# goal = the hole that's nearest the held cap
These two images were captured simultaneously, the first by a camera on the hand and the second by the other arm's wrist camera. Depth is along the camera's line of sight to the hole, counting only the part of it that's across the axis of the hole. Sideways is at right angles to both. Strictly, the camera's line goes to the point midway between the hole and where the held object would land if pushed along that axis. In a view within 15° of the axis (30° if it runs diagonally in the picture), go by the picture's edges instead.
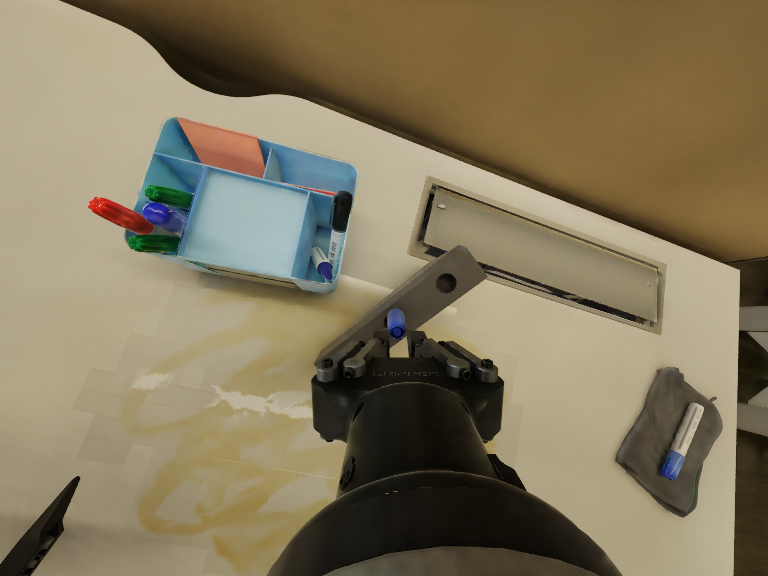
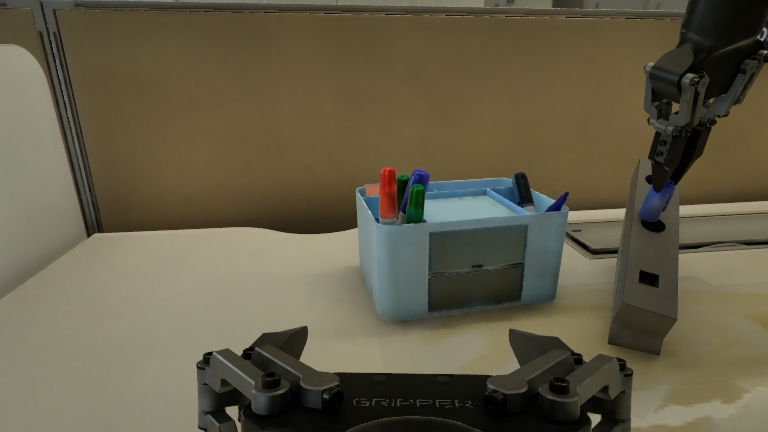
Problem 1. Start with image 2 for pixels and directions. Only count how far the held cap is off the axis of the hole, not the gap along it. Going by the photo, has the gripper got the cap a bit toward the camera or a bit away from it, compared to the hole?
A bit away from the camera, 6.4 mm.
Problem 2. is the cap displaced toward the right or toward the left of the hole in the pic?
toward the left
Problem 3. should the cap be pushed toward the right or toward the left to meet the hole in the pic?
toward the right
